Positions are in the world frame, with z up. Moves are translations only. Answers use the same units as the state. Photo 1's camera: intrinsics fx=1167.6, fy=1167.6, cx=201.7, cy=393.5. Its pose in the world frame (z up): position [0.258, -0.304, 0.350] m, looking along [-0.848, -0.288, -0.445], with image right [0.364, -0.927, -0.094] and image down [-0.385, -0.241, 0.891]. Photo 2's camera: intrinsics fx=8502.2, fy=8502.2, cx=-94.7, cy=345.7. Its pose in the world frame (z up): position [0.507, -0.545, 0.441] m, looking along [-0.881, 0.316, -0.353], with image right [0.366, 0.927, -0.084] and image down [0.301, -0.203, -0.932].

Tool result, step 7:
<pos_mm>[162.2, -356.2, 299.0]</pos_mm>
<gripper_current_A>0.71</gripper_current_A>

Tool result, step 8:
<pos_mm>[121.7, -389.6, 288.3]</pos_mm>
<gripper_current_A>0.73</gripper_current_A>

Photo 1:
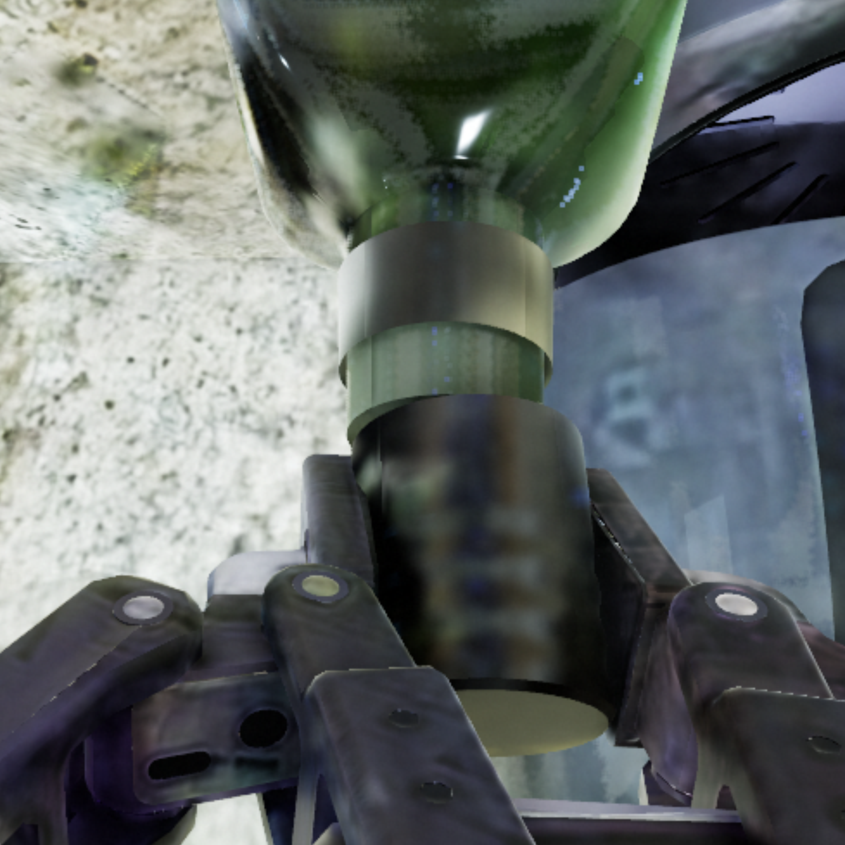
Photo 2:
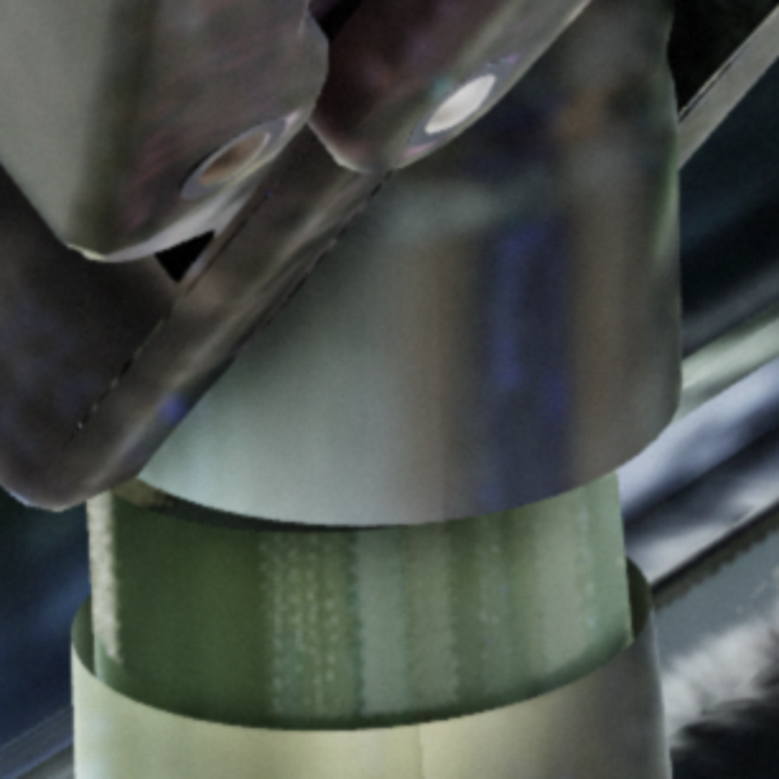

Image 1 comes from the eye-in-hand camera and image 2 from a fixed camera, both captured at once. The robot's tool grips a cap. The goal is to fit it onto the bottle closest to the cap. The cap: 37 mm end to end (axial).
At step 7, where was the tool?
[162.2, -356.2, 299.0]

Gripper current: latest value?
0.73 A

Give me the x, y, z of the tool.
[121.7, -389.6, 288.3]

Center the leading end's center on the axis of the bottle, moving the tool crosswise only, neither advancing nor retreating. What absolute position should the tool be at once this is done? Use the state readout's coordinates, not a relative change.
[116.7, -389.5, 288.3]
